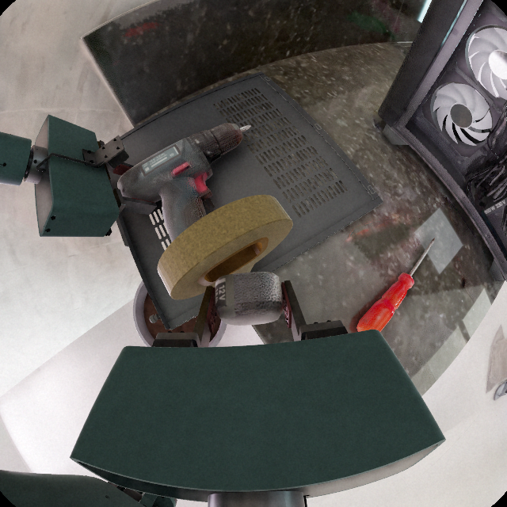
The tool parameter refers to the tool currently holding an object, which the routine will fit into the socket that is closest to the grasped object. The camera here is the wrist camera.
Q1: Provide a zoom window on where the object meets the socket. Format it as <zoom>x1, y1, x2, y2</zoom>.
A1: <zoom>160, 220, 300, 360</zoom>
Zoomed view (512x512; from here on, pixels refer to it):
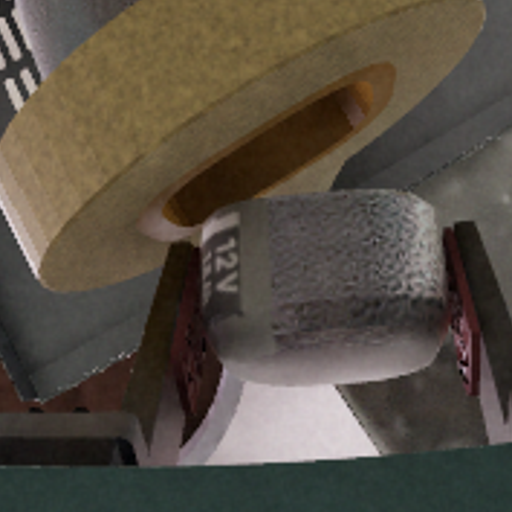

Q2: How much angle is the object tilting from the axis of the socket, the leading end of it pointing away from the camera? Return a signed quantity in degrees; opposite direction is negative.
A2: 19

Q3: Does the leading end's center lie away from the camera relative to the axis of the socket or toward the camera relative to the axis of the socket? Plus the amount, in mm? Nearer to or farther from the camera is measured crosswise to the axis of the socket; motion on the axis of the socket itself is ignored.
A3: Can't tell exactly from this view: probably between 6.0 mm toward and 7.0 mm away. I'd look again from closer, or from another side.

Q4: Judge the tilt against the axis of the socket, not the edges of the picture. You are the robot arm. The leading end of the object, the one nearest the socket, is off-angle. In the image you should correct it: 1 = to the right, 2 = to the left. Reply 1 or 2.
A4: 2

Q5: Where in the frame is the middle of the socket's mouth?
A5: (272, 159)

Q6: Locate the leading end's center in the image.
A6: (321, 236)

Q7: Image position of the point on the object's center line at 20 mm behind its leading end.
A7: (327, 319)

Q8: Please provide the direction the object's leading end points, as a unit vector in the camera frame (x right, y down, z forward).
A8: [-0.07, -0.86, 0.50]

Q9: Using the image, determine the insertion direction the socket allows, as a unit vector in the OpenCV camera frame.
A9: [-0.54, -0.82, 0.20]

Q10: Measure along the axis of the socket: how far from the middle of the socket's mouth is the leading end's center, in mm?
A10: 21.4 mm

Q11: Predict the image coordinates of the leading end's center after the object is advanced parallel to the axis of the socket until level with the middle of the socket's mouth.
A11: (273, 158)

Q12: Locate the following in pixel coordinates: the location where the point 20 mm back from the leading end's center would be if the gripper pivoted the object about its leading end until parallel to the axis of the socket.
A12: (368, 310)
